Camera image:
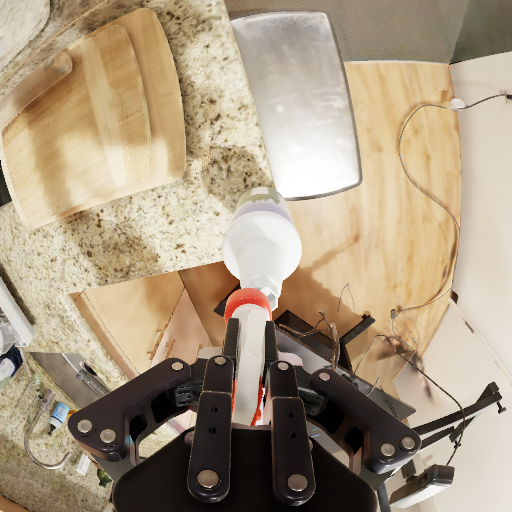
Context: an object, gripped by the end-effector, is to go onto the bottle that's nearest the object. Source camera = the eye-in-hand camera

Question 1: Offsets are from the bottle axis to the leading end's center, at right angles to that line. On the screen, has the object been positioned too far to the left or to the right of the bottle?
It has been positioned too far to the left.
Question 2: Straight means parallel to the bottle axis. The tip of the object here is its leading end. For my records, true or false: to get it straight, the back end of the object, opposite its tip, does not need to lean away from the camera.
False
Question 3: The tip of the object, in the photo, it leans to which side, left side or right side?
left
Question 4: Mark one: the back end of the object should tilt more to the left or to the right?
left
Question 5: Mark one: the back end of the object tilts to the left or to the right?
right
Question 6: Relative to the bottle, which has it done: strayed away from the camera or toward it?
away
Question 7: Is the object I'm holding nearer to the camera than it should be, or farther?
It's farther than it should be.
